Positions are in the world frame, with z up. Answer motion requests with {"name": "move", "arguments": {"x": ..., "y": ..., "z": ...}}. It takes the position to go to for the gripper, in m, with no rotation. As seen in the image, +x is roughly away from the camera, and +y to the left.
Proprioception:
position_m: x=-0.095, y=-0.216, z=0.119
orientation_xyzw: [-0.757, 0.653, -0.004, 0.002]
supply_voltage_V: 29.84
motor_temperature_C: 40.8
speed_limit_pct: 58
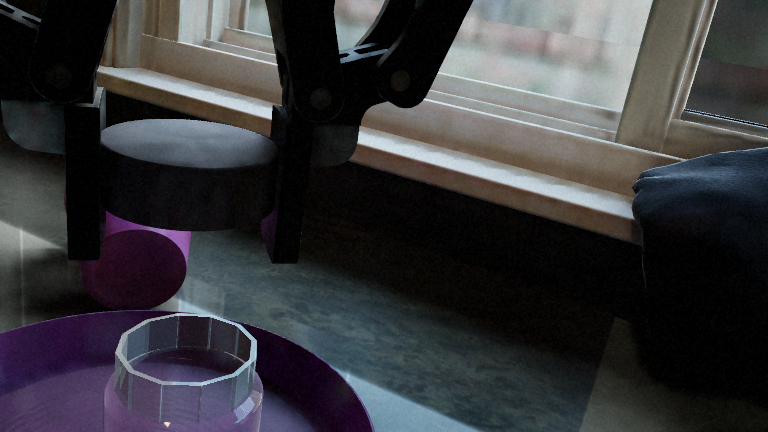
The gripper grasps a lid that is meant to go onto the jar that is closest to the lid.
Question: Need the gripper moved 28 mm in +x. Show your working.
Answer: Now at x=-0.095, y=-0.216, z=0.119
Move by x=0.028, y=0.000, z=0.000
x: -0.095 + 0.028 = -0.067
y: -0.216 + 0.000 = -0.216
z: 0.119 + 0.000 = 0.119
Answer: {"name": "move", "arguments": {"x": -0.067, "y": -0.216, "z": 0.119}}

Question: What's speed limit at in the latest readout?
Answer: 58%

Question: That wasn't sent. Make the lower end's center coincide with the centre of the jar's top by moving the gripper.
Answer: {"name": "move", "arguments": {"x": -0.097, "y": -0.219, "z": 0.077}}
